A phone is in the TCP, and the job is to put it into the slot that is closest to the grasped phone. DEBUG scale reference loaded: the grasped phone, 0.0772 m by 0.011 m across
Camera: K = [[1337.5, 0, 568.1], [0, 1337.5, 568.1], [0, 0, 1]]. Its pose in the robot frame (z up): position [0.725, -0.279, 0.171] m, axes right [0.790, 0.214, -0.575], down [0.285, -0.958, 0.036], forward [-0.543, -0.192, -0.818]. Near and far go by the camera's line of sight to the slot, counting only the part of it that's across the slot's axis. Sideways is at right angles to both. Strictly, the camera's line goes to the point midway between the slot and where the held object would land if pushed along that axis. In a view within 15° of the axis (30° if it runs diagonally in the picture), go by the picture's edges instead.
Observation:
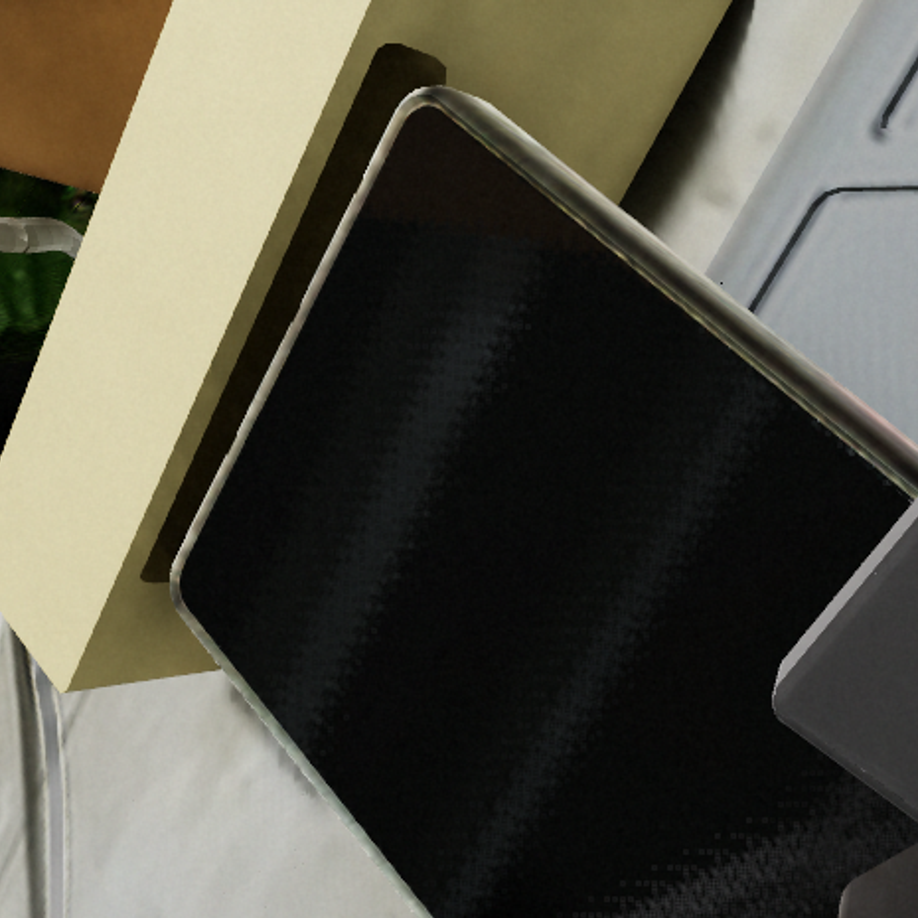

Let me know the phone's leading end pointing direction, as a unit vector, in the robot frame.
[-0.92, 0.39, -0.01]

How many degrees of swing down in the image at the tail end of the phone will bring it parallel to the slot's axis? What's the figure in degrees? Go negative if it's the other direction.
-1

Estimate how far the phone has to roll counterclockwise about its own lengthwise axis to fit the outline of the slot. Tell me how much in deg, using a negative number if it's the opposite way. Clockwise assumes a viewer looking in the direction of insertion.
+1

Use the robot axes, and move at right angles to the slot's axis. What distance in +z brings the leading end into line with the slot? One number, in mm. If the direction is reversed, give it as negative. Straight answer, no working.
0.0

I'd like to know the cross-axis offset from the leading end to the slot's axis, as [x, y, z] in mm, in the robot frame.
[-0.1, -0.2, 0.0]

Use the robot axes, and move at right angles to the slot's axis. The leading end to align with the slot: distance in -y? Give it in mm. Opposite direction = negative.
+0.2

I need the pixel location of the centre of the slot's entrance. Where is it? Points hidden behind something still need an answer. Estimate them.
[285, 341]

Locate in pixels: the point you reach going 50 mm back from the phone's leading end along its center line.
[553, 614]

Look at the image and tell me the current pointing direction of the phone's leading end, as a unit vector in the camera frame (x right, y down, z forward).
[-0.64, -0.64, 0.43]

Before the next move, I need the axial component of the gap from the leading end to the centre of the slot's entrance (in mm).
3.3 mm

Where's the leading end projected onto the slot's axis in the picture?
[300, 355]

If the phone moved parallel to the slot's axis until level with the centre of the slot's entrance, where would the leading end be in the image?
[286, 340]

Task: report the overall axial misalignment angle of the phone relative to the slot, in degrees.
1°
